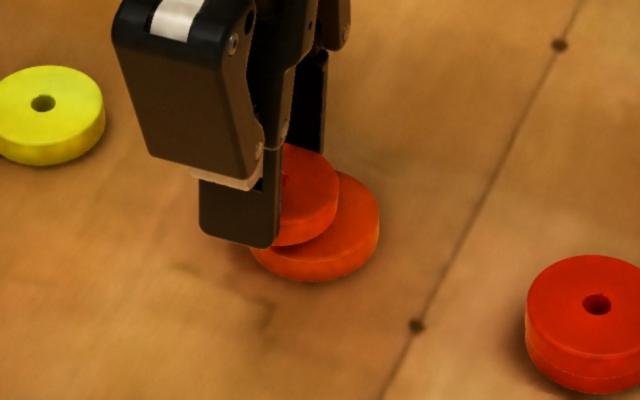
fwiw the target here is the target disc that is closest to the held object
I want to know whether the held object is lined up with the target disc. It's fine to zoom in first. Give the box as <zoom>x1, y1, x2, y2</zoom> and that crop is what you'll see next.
<zoom>100, 70, 420, 390</zoom>
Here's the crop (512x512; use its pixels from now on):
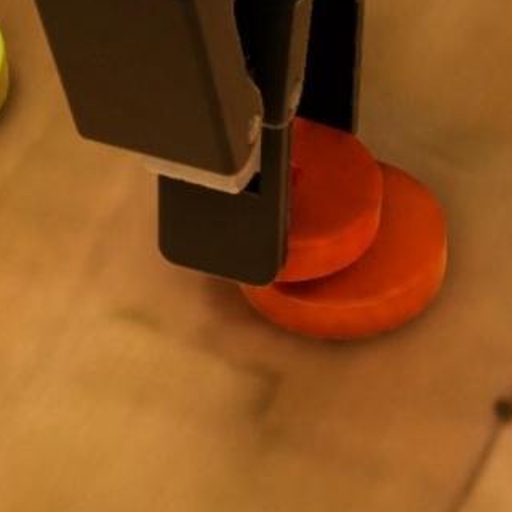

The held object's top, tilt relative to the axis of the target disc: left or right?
Right

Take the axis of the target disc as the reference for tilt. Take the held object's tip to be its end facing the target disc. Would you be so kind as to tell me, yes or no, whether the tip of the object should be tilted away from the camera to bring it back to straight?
Yes

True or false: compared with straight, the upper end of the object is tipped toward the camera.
False

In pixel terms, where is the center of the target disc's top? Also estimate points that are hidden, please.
(339, 227)

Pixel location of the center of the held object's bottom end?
(275, 214)

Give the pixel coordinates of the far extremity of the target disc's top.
(336, 153)

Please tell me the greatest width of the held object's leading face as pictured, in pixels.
206 px

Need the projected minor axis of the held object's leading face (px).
134 px

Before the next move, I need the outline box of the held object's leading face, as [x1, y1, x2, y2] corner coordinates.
[173, 148, 377, 283]

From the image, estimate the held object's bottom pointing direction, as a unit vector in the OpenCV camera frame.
[-0.09, 0.76, 0.65]

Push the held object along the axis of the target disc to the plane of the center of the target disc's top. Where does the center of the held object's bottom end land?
(276, 234)
